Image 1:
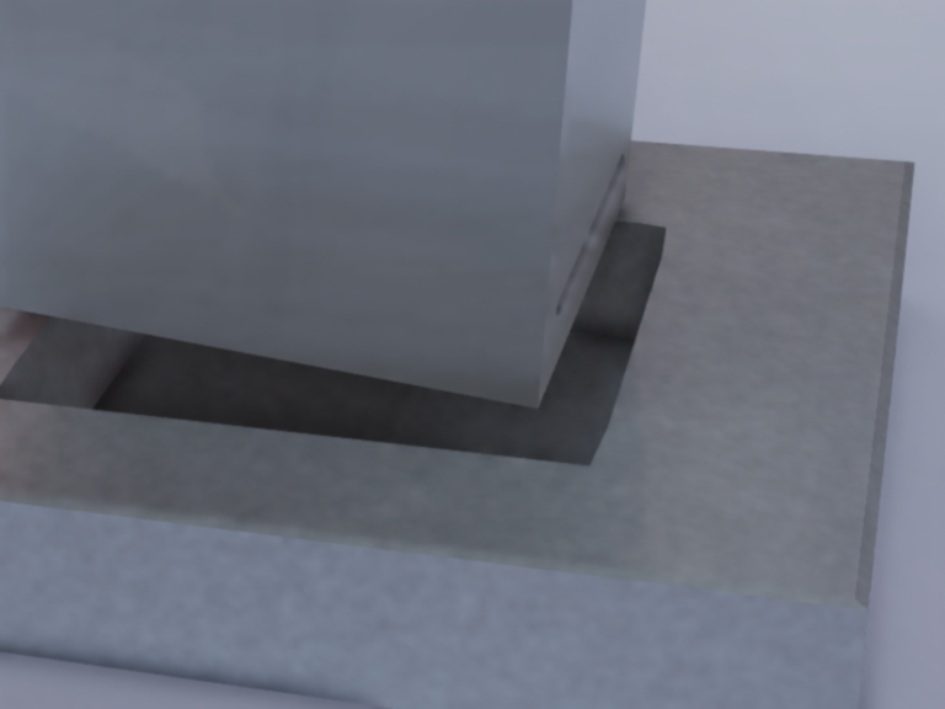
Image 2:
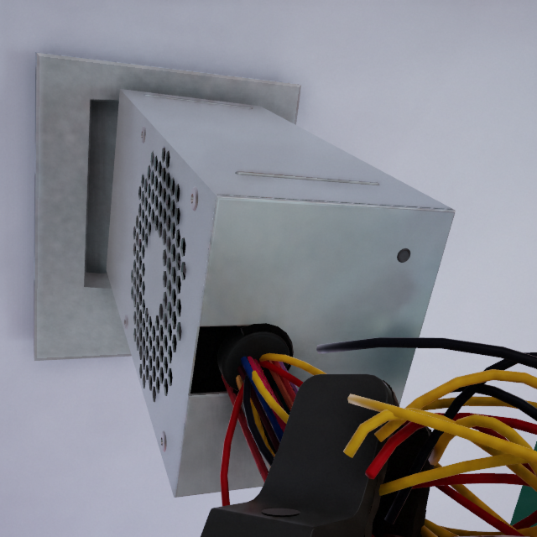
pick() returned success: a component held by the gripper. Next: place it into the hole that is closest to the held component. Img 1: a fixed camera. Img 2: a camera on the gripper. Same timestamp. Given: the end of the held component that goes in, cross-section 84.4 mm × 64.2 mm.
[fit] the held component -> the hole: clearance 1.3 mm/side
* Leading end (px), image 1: (321, 247)
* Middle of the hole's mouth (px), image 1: (350, 306)
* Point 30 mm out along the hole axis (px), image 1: (336, 125)
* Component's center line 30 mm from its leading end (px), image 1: (322, 67)
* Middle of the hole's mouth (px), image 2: (160, 200)
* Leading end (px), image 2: (182, 188)
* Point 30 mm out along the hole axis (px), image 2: (174, 216)
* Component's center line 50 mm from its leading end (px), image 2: (210, 225)
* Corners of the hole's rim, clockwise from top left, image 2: (90, 97), (238, 112), (220, 287), (83, 288)
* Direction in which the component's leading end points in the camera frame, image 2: [-0.34, -0.40, 0.85]
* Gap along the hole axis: 4.7 mm
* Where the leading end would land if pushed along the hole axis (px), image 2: (180, 186)
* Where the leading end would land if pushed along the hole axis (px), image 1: (323, 273)
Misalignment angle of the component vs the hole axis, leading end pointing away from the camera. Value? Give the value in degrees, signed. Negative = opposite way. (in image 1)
1
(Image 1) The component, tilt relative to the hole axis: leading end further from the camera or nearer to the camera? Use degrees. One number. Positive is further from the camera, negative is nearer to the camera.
1
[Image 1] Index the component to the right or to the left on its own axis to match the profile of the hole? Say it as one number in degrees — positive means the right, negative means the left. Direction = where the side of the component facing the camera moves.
1
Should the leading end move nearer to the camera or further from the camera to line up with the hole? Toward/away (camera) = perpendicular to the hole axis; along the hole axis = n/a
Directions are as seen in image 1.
Nearer
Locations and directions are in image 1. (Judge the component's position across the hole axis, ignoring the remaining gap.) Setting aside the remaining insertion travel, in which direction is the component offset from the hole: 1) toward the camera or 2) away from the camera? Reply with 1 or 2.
2
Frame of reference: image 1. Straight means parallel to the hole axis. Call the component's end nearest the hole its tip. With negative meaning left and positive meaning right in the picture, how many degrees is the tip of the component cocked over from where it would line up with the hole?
-5°
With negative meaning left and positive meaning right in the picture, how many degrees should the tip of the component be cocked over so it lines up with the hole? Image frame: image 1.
5°
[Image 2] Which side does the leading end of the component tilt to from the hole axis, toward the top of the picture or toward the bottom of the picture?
Up
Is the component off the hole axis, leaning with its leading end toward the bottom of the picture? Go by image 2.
No
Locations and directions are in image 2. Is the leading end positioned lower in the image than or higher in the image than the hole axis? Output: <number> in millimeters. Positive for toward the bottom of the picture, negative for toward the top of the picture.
-5.8
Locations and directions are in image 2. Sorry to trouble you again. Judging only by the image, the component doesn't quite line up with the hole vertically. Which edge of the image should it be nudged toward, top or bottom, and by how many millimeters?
Bottom, 5.8 mm
